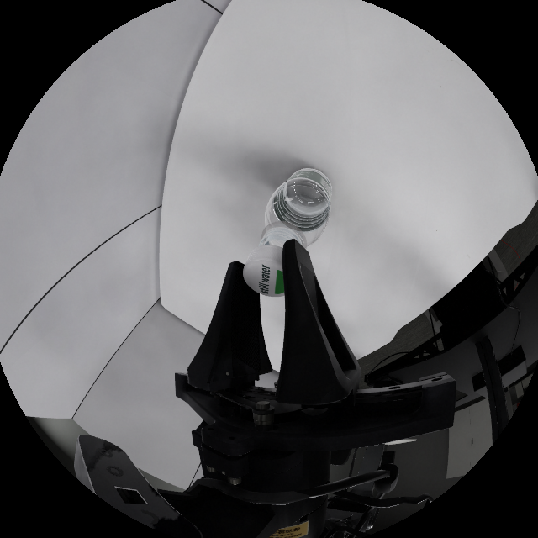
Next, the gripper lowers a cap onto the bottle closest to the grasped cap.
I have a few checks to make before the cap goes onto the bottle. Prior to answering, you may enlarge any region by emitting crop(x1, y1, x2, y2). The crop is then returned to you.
crop(220, 220, 320, 320)
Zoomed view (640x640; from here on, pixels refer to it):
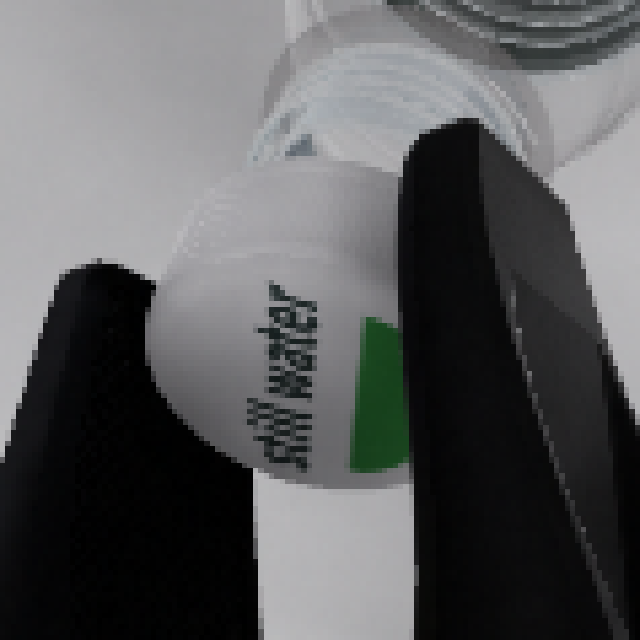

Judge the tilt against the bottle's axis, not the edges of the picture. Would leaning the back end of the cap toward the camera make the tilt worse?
No

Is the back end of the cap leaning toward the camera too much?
No

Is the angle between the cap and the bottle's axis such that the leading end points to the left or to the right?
Left

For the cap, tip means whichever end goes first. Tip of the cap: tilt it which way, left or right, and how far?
6° to the right
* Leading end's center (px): [339, 291]
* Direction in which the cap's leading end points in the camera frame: [0.23, -0.69, 0.69]
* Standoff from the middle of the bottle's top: 6 mm
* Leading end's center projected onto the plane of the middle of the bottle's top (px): [357, 254]
